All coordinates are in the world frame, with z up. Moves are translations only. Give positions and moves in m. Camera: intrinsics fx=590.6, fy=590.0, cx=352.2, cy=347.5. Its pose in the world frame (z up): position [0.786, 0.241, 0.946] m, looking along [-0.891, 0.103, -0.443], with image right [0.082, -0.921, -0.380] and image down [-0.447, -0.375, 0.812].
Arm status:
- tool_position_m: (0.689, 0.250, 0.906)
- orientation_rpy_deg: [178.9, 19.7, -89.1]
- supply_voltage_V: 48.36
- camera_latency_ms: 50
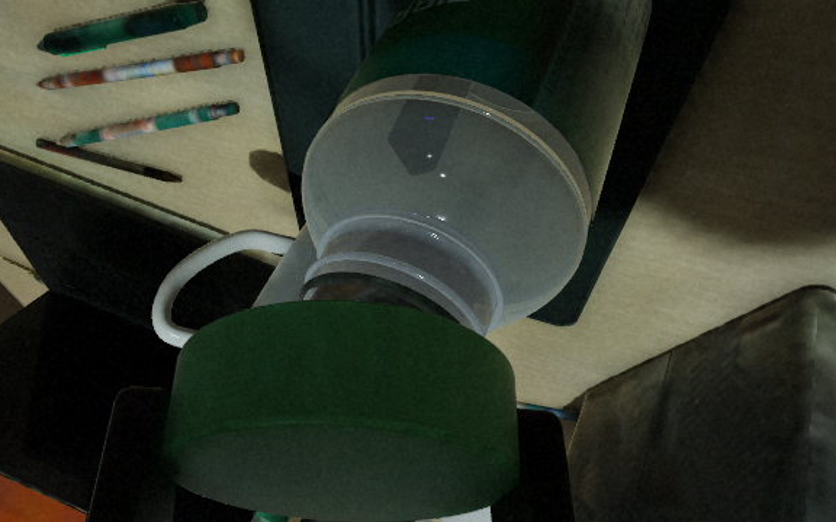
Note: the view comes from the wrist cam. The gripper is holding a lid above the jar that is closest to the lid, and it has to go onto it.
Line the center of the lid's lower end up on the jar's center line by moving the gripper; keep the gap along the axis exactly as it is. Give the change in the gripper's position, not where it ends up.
(-0.032, 0.000, 0.000)
